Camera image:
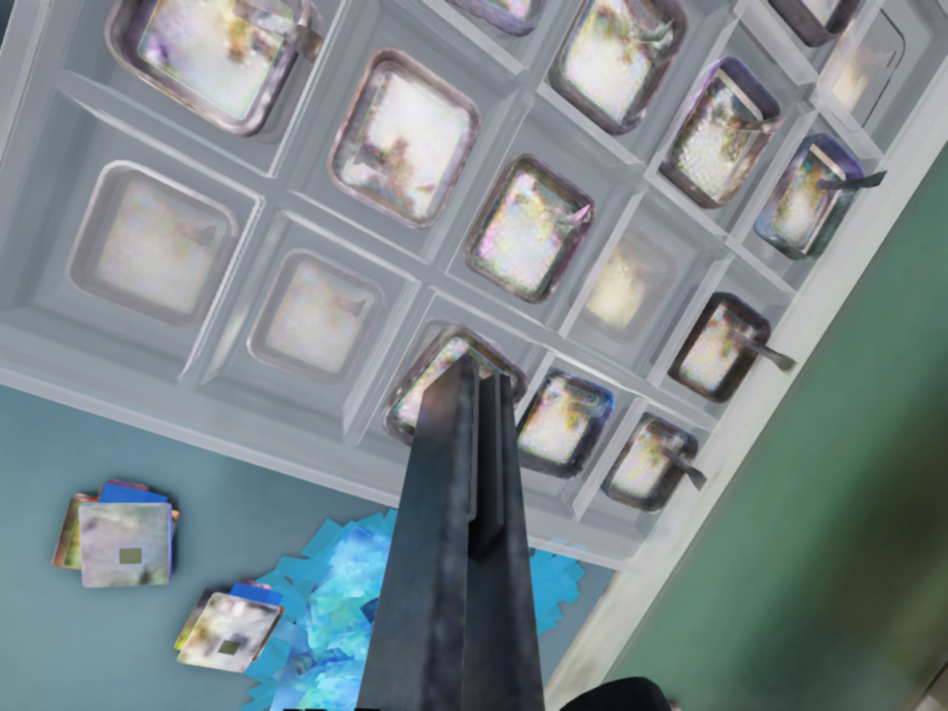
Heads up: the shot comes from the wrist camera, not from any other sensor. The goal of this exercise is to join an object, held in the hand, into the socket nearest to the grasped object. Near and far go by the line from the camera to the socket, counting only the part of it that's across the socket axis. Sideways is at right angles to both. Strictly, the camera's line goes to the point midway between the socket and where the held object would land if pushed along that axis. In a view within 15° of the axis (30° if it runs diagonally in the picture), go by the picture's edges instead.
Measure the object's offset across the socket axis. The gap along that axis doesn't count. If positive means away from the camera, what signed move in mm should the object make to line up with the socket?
+3.0 mm
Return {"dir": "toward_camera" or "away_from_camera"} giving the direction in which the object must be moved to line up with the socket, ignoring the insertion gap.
{"dir": "away_from_camera"}
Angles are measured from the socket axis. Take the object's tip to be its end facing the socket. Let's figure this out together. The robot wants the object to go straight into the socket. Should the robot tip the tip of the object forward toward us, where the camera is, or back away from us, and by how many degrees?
Back away from us, 6 degrees.
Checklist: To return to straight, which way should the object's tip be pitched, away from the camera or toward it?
The tip should be pitched 6° away from the camera.
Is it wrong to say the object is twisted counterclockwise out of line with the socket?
Yes
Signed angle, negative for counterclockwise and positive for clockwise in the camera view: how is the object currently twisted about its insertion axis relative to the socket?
11°
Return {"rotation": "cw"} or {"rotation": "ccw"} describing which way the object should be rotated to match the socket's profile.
{"rotation": "ccw"}
